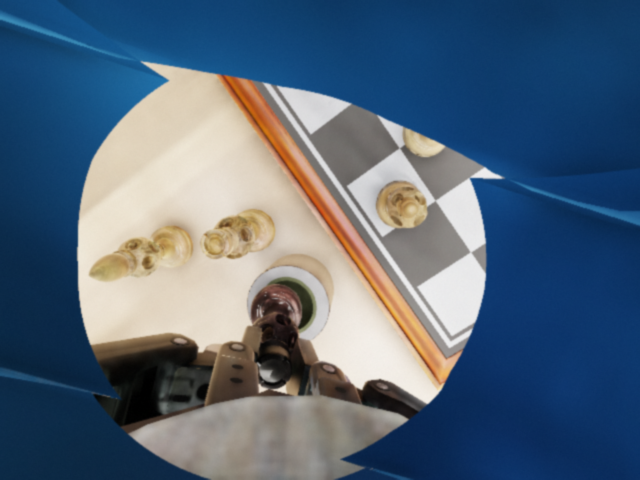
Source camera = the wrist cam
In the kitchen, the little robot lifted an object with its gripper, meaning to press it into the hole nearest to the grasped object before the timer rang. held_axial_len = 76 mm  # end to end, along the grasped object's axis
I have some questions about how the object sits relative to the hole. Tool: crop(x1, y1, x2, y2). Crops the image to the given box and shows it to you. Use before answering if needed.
crop(200, 220, 370, 390)
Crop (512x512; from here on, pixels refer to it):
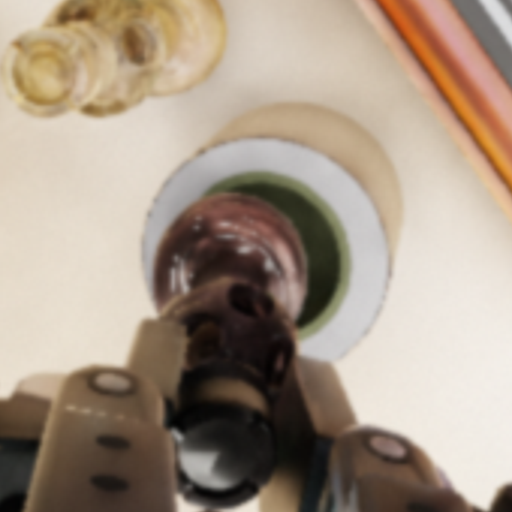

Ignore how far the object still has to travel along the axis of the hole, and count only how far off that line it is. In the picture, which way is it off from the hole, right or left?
left

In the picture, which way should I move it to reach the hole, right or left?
right
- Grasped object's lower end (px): (231, 266)
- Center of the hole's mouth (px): (264, 260)
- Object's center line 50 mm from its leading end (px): (227, 367)
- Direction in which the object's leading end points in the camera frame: [-0.10, -0.15, 0.98]
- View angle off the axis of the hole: 20°
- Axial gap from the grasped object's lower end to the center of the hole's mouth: 6 mm
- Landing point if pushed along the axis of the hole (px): (237, 258)
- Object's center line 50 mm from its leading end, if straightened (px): (165, 365)
